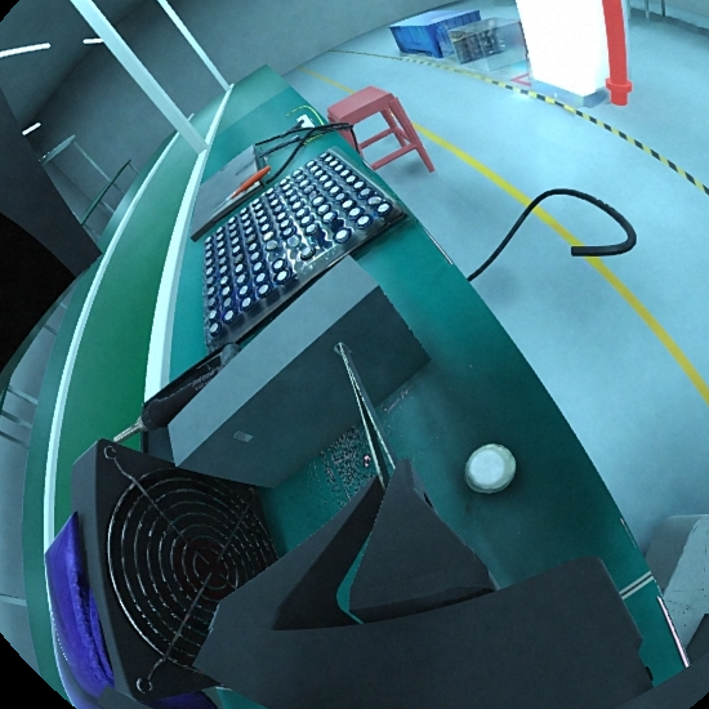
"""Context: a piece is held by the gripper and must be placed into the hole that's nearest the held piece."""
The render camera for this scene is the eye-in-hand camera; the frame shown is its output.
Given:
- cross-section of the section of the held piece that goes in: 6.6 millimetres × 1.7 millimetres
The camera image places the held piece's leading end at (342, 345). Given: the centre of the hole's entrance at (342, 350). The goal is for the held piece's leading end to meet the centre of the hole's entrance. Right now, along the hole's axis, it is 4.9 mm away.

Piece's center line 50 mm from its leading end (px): (385, 456)
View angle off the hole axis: 51°
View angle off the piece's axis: 62°
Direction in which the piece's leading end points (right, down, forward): [-0.36, -0.80, 0.47]
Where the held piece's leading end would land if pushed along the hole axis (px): (337, 338)
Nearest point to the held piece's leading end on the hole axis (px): (347, 356)
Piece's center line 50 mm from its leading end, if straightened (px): (407, 435)
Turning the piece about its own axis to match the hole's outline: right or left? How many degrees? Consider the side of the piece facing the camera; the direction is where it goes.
Can't tell exactly from this view: somewhere between 5° left and 28° right. I'd look again from closer, or from another side.
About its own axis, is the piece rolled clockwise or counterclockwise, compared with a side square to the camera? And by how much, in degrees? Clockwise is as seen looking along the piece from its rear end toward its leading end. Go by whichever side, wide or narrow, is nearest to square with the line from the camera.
Hard to tell from this view: probably between 2° counterclockwise and 35° counterclockwise. I'd look again from closer, or from another side.
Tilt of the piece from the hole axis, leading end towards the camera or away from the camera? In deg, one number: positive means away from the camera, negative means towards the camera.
-11
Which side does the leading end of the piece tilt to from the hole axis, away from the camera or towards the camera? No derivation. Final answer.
Towards
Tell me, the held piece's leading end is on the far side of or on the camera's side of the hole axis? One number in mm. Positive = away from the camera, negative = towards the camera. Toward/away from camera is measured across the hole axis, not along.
-8.4
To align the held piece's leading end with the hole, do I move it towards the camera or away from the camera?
Away
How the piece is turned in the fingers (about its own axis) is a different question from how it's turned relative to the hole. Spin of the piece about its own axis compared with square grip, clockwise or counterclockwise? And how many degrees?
Hard to tell from this view: somewhere between 2° clockwise and 31° counterclockwise. A closer look or another angle would help.
